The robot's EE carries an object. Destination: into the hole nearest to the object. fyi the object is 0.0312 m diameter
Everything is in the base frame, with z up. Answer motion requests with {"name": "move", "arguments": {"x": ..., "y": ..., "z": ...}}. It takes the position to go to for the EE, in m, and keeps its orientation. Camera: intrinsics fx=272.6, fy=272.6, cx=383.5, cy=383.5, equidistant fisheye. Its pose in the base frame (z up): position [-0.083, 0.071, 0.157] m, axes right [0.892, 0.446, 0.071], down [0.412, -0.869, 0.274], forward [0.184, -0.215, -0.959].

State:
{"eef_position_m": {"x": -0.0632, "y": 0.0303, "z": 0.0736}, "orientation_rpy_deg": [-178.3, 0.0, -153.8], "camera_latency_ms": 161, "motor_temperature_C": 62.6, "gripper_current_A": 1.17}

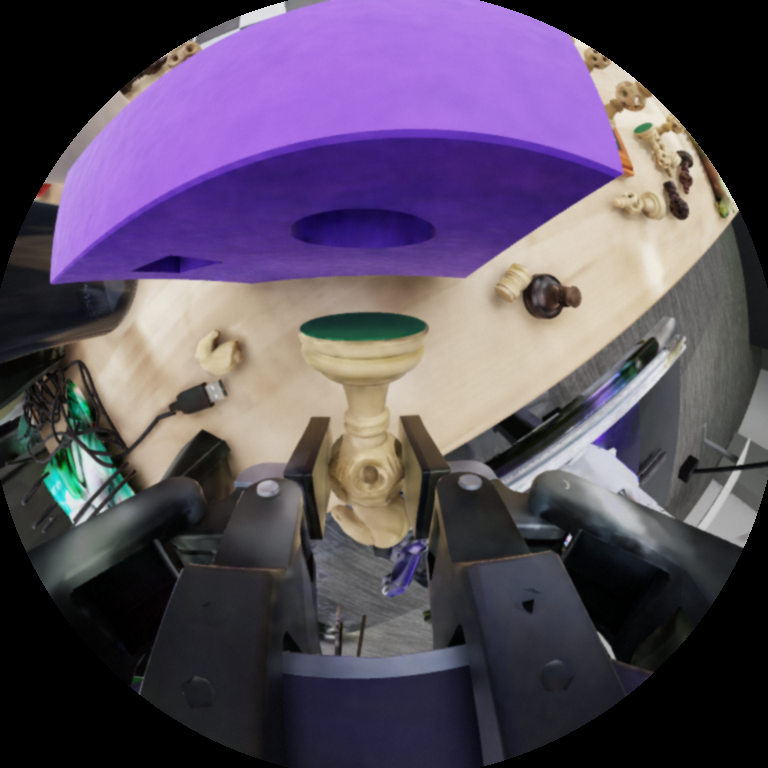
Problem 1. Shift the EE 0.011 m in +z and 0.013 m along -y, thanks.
{"name": "move", "arguments": {"x": -0.0632, "y": 0.0173, "z": 0.0846}}
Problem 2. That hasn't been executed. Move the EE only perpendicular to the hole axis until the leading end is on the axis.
{"name": "move", "arguments": {"x": -0.0636, "y": 0.0301, "z": 0.0785}}
